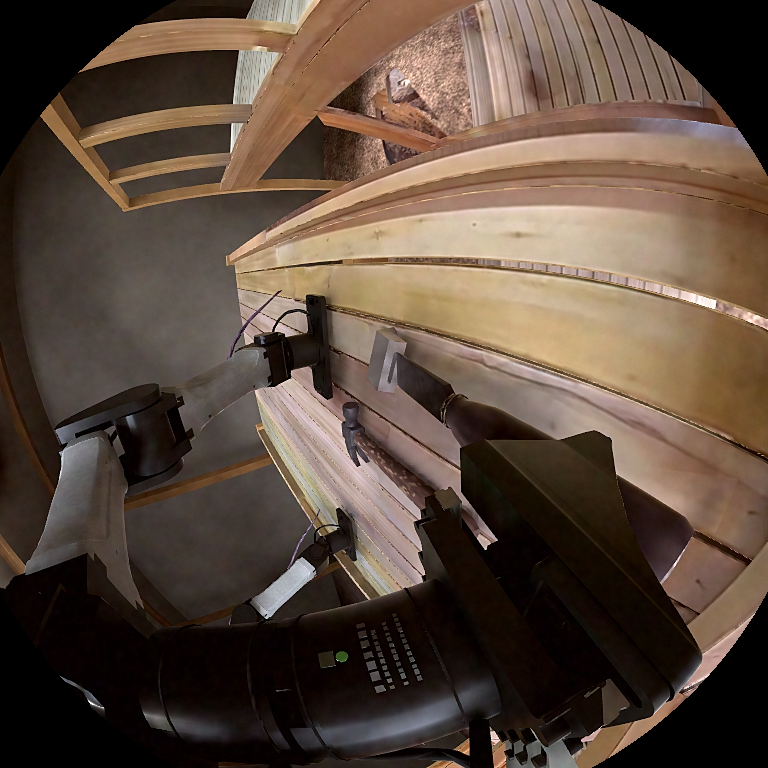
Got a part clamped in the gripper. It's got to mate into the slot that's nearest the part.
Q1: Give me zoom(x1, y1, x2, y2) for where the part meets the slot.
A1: zoom(340, 320, 480, 460)
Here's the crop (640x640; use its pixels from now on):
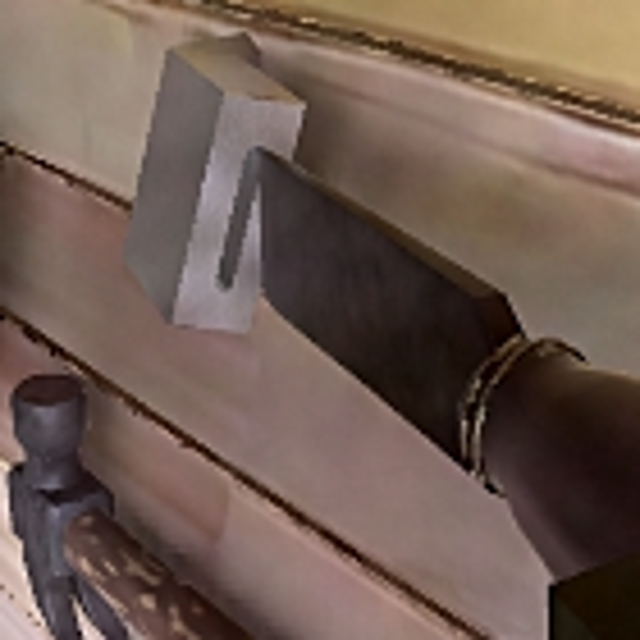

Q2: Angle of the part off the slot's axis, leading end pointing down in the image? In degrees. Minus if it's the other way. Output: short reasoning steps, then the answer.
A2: Leading end at (261, 222)
50 mm back along its center line: (350, 286)
If it were straight, that would be at (342, 304)
The difference has a component of 16.6 px up in the image
At about 4.43 px/mm, that's 16.6 / 4.43 = 3.7 mm
Its tail end leans asin(3.7 / 50) = 4° that way, so its leading end points down in the image
Answer: 4

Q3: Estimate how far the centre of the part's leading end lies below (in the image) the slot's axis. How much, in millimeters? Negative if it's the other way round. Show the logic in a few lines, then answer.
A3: Leading end at (261, 222), slot at (239, 220)
Gap along the axis ≈ 15.8 mm
Pushed straight in, it lands at (239, 200)
Its miss has a component of 19.6 px up in the image
Scale that way ≈ 3.76 px/mm
Offset = 19.6 / 3.76 = 5.2 mm
Answer: -5.2

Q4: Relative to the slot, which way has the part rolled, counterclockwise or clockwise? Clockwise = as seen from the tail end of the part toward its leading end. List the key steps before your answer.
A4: Across its leading end, its midline runs from (258, 146) to (263, 295)
Matched to the slot, that would run from (276, 146) to (245, 296)
So it's rolled about 15° counterclockwise
Answer: counterclockwise

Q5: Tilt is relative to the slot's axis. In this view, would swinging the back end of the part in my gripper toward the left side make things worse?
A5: No
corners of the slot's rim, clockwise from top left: (247, 145), (266, 148), (231, 292), (213, 290)
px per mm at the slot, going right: 3.8
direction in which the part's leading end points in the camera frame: [-0.33, -0.31, 0.89]
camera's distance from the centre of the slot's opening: 34.4 cm
